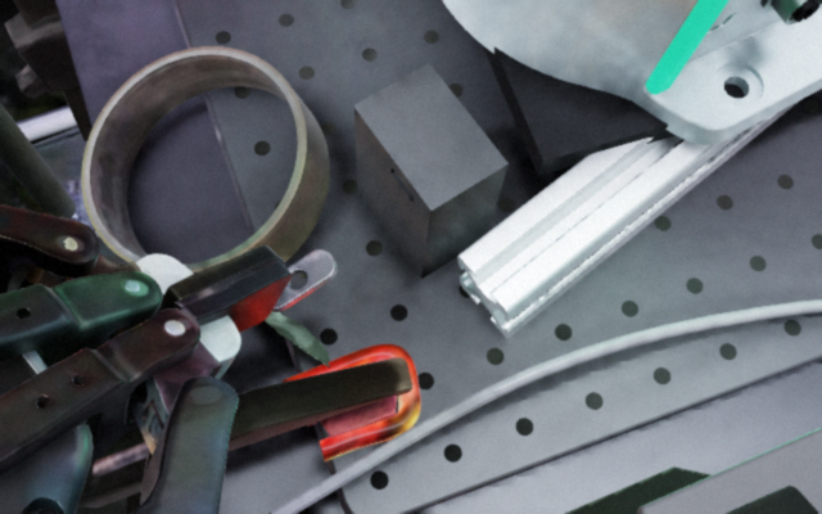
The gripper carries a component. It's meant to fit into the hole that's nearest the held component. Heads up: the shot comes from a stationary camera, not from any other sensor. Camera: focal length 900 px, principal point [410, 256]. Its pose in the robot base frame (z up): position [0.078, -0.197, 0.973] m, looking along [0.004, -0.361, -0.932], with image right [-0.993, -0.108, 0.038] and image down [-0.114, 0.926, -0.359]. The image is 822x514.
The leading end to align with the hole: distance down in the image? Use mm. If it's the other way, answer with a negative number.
-8.0

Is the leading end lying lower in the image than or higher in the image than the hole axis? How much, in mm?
lower, 8.0 mm

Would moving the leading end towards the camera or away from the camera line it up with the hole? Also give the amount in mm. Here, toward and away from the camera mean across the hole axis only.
away, 5.6 mm

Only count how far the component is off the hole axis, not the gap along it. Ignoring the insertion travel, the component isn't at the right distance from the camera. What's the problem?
It's too close to the camera.

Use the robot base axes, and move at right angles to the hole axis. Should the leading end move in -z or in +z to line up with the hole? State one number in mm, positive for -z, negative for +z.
2.5

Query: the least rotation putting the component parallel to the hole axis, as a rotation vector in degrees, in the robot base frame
[6, -8, 2]

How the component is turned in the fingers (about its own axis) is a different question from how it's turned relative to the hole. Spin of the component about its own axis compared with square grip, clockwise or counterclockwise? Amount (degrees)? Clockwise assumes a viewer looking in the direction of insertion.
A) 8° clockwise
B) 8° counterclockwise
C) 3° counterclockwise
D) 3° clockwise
B

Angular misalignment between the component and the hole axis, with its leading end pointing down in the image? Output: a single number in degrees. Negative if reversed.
-1

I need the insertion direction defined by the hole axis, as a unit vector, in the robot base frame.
[-0.76, -0.65, 0.00]

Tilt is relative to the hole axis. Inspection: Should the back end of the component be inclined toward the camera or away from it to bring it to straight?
The back end should be inclined 10° toward the camera.

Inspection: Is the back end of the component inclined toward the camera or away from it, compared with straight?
The back end is inclined 10° away from the camera.

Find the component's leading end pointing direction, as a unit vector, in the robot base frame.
[-0.77, -0.61, 0.17]
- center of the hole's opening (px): [402, 184]
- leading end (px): [333, 258]
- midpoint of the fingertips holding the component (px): [269, 280]
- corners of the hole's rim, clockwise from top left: [391, 167], [413, 196], [412, 202], [391, 173]
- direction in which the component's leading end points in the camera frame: [0.84, -0.54, 0.06]
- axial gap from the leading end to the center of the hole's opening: 30.3 mm
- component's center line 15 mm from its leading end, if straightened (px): [288, 285]
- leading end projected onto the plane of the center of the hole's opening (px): [420, 205]
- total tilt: 10°
